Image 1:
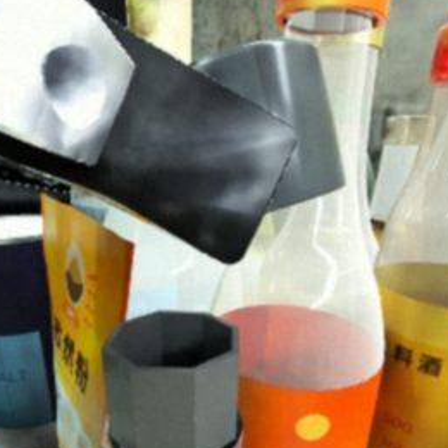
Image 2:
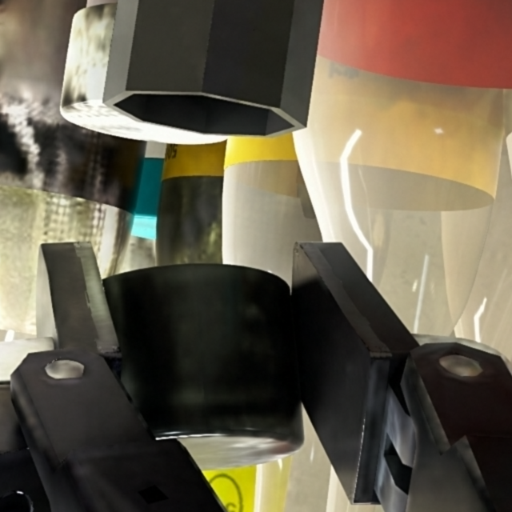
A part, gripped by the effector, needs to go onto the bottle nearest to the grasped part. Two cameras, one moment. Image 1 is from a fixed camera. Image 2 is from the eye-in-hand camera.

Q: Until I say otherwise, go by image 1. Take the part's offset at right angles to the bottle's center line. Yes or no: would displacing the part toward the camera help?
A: Yes

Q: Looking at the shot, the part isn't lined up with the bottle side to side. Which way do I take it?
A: Left

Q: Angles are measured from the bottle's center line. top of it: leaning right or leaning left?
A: left

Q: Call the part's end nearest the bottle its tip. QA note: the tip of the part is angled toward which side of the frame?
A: Right

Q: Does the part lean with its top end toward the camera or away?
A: away
